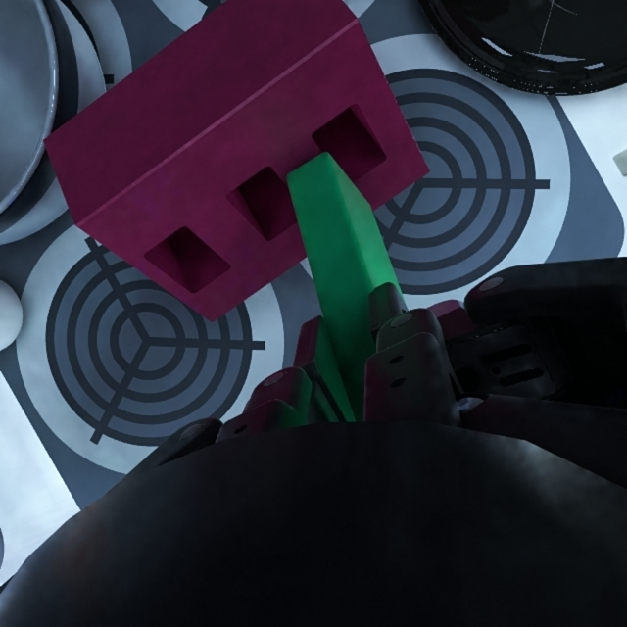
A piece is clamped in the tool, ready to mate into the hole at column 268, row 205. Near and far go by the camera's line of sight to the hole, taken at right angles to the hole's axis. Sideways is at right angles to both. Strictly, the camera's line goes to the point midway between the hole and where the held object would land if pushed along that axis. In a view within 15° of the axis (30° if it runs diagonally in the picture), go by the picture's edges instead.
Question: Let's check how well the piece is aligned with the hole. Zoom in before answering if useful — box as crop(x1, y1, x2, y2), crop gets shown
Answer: crop(200, 30, 570, 400)
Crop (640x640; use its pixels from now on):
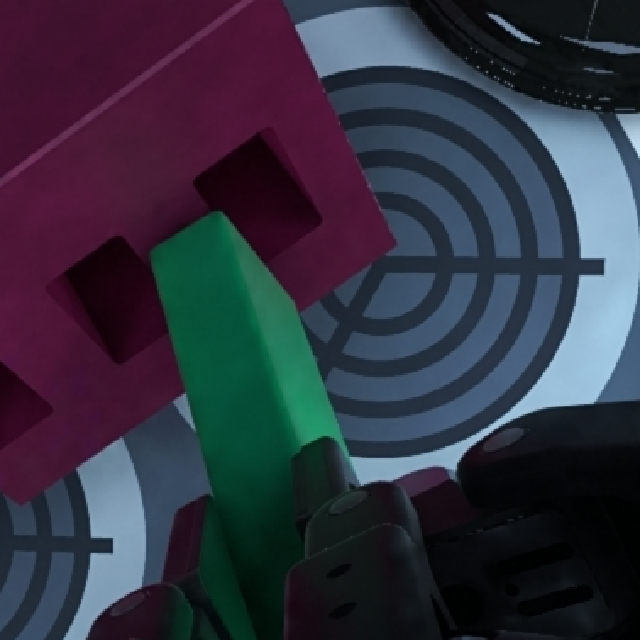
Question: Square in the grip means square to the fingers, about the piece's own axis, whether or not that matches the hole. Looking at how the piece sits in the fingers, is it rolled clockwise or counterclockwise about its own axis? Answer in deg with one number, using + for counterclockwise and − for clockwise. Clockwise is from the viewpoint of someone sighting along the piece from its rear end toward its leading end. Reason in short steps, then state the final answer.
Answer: Across its leading end, its midline runs from (187, 297) to (258, 254)
Square in the fingers, that would run from (185, 294) to (260, 257)
So it's rolled about 6° counterclockwise
So: +6
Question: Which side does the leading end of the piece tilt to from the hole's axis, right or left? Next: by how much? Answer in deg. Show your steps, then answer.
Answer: Leading end at (223, 276)
30 mm back along its center line: (262, 400)
If it were straight, that would be at (303, 398)
The difference has a component of 36.6 px left
At about 6.2 px/mm, that's 36.6 / 6.2 = 5.9 mm
Its rear end leans asin(5.9 / 30) = 11° that way, so its leading end points right
So: right, 11°
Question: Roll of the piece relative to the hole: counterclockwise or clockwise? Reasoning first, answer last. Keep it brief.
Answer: Across its leading end, its midline runs from (187, 297) to (258, 254)
Matched to the hole, that would run from (186, 295) to (260, 257)
So it's rolled about 5° counterclockwise
So: counterclockwise
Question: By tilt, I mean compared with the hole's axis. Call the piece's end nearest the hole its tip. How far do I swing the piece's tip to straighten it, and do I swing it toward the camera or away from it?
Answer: 9°, toward the camera
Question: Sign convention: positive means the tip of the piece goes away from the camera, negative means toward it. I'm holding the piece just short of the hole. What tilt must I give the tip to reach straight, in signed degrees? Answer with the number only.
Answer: -9
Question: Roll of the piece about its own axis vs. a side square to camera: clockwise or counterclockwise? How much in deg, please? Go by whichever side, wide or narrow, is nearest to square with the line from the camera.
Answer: counterclockwise, 17°
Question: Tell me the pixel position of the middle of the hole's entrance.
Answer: (118, 303)
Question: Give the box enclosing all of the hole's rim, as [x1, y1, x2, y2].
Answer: [42, 232, 188, 366]
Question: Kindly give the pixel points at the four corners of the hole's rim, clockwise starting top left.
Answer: (42, 287), (119, 232), (188, 317), (118, 366)
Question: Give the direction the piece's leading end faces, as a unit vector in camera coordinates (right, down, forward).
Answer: [-0.20, -0.76, 0.61]
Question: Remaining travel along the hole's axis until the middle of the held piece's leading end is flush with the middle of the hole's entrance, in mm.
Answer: 6.3 mm
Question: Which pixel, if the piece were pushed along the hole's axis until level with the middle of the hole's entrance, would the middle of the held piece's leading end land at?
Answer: (207, 252)
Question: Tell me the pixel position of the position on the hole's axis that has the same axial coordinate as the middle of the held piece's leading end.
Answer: (133, 327)
